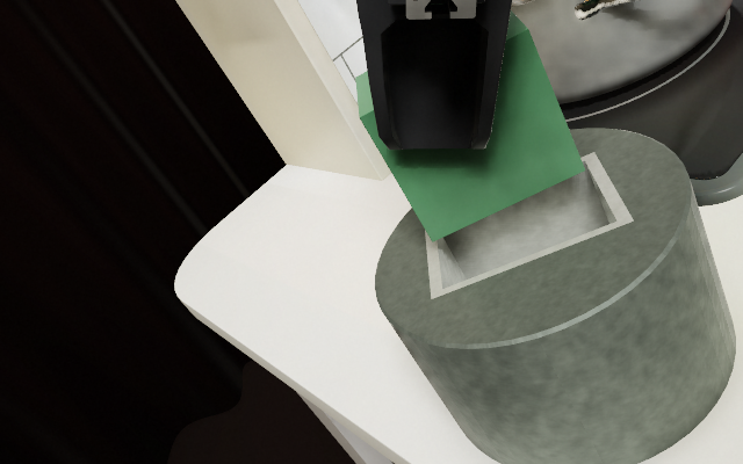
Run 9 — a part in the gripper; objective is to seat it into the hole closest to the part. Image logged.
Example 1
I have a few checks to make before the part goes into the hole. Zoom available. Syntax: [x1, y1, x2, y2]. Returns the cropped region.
[370, 30, 730, 390]
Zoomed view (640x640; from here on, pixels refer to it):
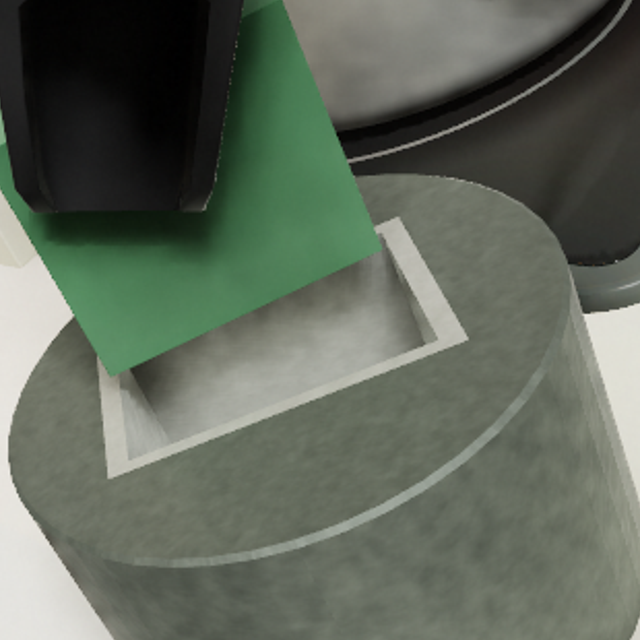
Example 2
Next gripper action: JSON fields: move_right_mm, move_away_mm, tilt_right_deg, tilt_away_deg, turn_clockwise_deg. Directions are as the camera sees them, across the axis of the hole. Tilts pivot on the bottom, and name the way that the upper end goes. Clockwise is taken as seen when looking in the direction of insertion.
{"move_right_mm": 0.2, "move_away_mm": -13.9, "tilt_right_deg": 0, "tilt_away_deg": 0, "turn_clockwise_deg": 4}
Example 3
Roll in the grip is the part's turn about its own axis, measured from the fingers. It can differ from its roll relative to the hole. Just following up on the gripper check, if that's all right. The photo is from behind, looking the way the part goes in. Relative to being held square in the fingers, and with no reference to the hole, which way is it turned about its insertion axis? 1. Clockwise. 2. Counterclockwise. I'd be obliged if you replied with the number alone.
2
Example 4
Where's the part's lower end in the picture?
(222, 269)
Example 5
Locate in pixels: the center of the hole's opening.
(259, 342)
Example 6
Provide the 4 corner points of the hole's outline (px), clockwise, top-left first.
(114, 344), (381, 232), (439, 340), (128, 461)
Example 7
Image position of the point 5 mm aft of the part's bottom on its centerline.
(208, 241)
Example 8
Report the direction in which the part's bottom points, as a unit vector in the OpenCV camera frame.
[0.47, 0.74, 0.49]
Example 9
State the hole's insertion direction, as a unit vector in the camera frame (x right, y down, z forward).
[0.47, 0.74, 0.48]
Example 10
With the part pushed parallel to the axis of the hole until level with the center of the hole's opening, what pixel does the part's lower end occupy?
(233, 293)
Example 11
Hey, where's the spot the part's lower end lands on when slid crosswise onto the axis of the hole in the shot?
(247, 317)
